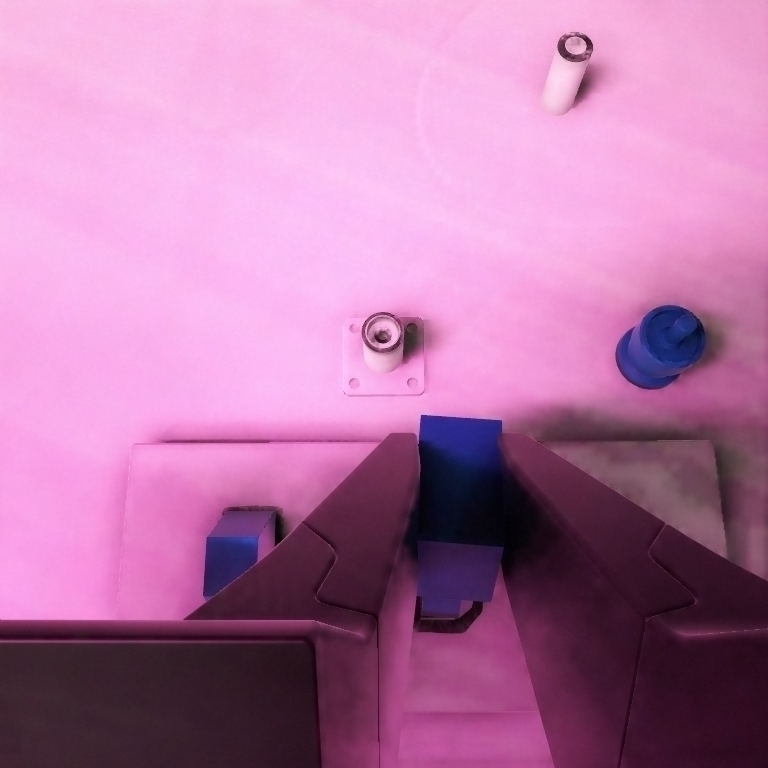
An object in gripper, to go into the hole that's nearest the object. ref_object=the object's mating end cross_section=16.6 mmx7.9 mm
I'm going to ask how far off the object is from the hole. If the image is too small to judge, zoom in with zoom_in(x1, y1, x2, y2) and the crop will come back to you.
zoom_in(370, 450, 640, 720)
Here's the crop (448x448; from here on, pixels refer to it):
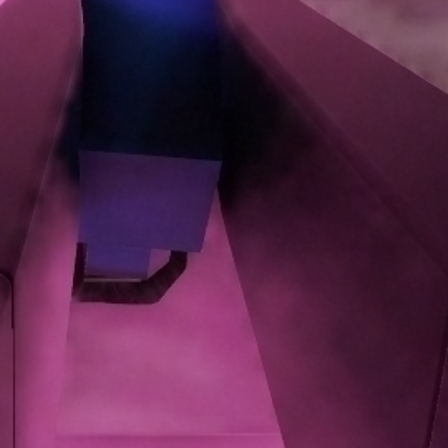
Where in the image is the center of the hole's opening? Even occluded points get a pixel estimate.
(124, 198)
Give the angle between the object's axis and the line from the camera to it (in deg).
28.4°
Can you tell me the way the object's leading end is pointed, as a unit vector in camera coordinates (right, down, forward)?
[0.01, 0.67, 0.74]
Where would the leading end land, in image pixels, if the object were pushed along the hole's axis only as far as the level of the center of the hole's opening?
(117, 201)
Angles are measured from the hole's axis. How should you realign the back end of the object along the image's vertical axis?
Tilt it down
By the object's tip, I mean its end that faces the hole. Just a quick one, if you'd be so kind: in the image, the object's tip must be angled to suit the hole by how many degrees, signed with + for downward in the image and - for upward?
-27.0°
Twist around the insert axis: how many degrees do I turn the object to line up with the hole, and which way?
5.4°, counterclockwise
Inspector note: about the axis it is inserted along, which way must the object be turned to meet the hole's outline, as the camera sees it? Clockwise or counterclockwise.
counterclockwise
